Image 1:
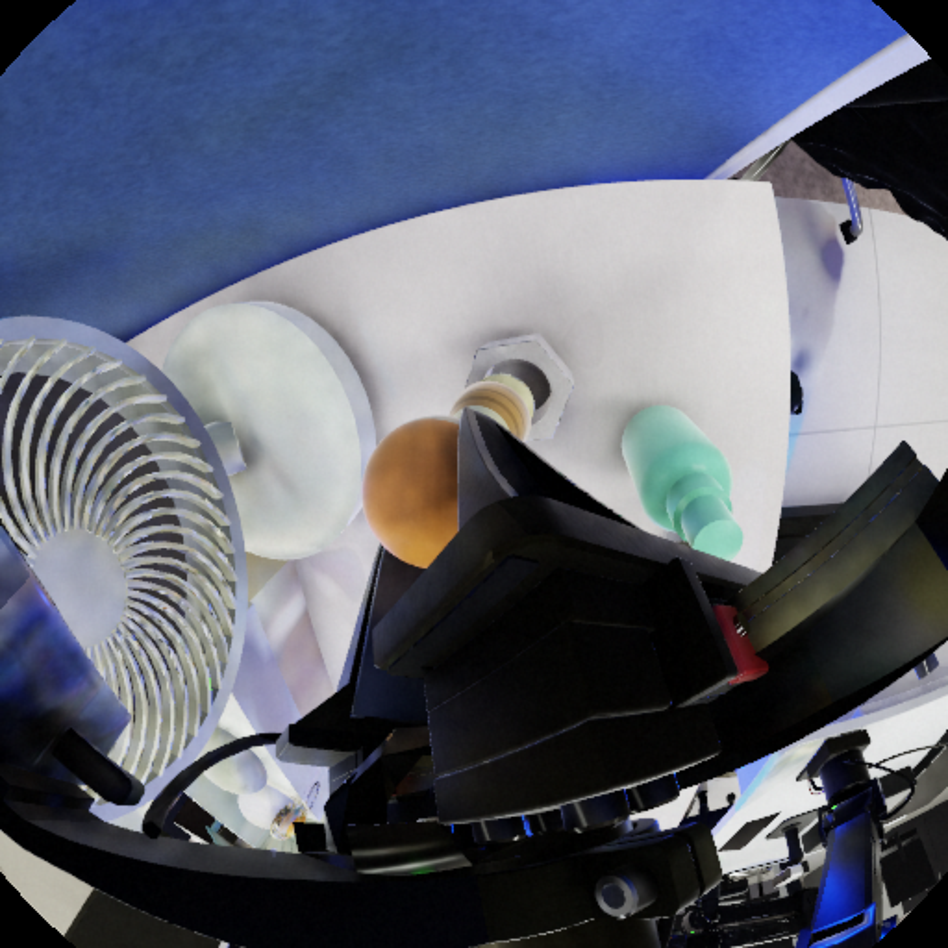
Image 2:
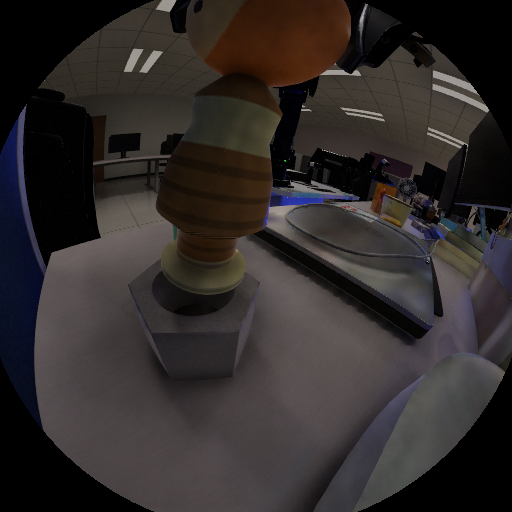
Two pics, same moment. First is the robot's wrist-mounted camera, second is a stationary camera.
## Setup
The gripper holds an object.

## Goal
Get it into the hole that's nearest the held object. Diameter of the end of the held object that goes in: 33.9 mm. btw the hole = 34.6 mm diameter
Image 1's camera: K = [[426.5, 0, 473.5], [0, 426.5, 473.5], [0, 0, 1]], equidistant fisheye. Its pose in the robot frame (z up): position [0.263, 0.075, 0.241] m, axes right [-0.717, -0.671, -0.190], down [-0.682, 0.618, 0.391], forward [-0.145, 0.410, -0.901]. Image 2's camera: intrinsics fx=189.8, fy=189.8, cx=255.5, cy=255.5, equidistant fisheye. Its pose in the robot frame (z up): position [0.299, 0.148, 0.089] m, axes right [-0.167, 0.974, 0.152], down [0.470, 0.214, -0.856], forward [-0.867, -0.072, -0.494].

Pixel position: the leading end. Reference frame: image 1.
[502, 404]

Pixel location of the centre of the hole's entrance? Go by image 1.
[515, 394]

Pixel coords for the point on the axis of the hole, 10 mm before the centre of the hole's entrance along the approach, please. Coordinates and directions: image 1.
[513, 399]

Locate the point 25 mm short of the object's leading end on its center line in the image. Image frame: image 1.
[488, 423]

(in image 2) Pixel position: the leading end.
[203, 263]

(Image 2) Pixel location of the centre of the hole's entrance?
[193, 283]

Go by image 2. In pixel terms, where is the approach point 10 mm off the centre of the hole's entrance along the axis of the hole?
[192, 263]

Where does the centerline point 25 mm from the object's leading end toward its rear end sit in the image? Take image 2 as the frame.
[215, 195]

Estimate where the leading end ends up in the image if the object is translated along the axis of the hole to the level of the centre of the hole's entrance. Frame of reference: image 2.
[203, 289]

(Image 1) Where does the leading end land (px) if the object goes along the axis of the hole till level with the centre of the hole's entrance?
[505, 398]

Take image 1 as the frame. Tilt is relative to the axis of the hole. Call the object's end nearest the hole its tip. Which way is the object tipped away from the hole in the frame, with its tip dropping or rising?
rising

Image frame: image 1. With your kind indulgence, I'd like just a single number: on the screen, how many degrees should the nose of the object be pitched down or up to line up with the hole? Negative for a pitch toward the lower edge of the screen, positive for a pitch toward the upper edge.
-4°

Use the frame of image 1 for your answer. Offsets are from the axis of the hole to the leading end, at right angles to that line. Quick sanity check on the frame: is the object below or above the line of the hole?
Below

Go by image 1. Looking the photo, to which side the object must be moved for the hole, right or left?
Right

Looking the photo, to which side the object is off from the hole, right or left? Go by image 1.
Left

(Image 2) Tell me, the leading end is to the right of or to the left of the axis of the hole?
right

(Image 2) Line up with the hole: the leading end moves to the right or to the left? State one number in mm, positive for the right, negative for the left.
-4
